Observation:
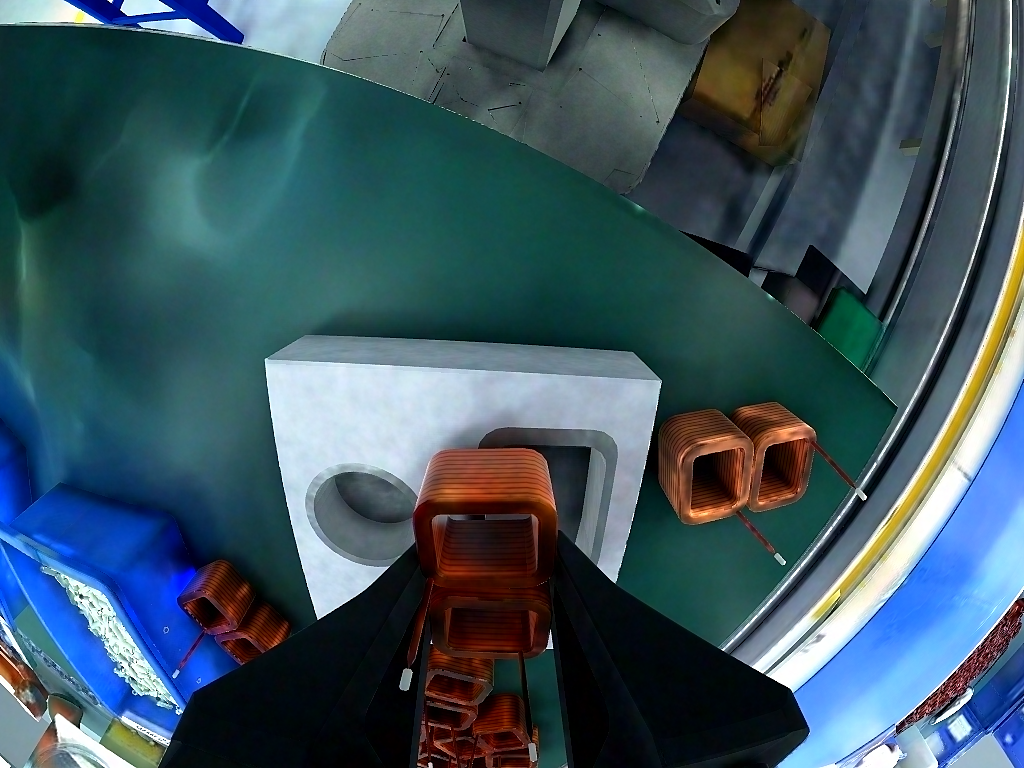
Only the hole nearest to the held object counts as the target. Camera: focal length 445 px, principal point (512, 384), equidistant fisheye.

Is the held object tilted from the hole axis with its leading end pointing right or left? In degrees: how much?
0°
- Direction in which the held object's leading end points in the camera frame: [-0.02, -0.33, 0.94]
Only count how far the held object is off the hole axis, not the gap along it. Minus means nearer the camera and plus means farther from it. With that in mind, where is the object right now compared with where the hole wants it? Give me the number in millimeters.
-3.9 mm
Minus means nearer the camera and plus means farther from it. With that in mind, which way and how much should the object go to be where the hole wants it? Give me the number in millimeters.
+3.9 mm
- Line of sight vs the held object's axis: 39°
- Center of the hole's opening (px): (541, 531)
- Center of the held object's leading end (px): (490, 534)
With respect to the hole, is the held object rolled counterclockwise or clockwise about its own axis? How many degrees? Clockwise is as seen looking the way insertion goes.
3° counterclockwise
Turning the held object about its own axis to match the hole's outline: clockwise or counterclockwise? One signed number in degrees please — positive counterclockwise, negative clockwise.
-3
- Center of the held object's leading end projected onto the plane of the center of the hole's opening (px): (491, 522)
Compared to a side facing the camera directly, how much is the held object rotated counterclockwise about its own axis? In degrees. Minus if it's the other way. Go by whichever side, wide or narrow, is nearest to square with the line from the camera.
+3
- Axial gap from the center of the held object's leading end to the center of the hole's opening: 5.6 mm
